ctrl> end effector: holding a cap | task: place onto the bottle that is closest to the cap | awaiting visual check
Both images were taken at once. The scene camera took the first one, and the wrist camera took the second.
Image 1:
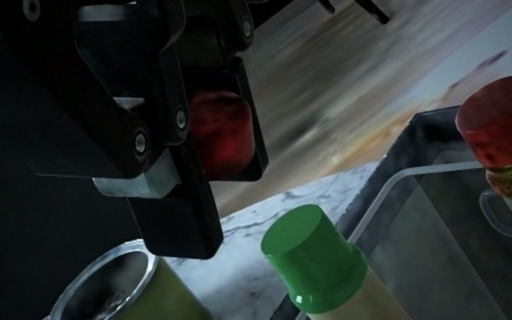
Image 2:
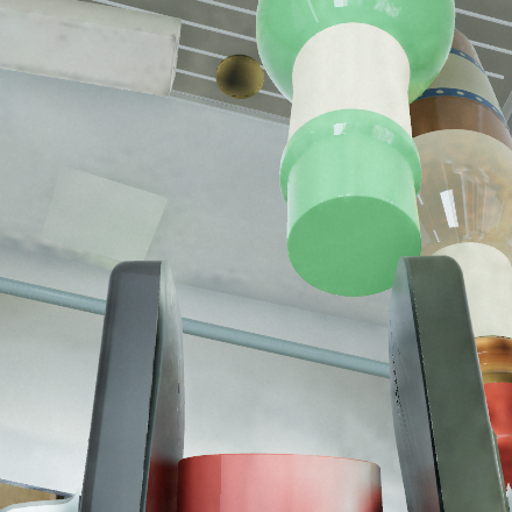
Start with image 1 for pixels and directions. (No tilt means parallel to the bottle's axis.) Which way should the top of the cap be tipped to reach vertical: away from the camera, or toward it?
away

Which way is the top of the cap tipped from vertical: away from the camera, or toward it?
toward

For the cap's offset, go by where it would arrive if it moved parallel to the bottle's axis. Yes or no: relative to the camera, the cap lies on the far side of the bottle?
No

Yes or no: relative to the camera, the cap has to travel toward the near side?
No

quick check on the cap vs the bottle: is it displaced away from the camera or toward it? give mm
toward the camera, 10 mm

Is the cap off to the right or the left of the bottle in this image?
The left

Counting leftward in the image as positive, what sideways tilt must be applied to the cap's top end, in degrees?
22°
